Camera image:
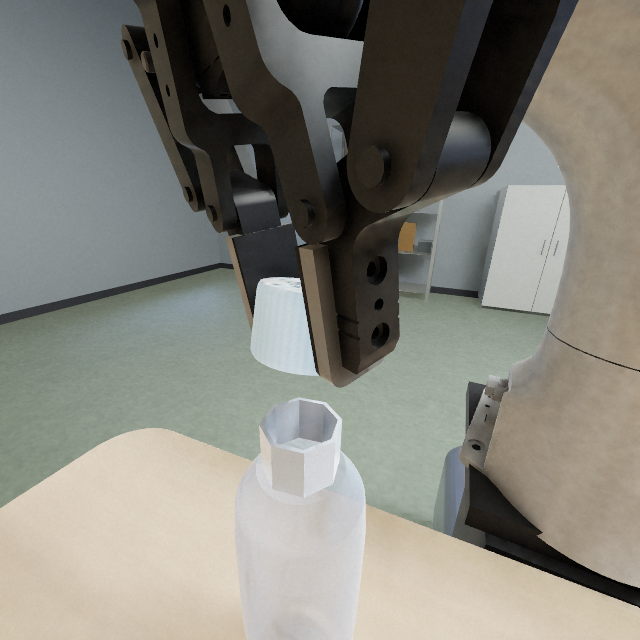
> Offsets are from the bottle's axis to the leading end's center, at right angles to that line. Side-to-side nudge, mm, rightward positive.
-0.7 mm

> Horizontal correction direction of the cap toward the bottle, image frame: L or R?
L

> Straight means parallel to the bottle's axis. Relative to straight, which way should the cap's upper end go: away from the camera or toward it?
Its upper end should go toward the camera.

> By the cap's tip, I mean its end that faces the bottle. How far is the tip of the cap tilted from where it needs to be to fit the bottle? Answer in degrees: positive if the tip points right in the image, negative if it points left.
-6°

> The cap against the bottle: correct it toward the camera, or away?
toward the camera
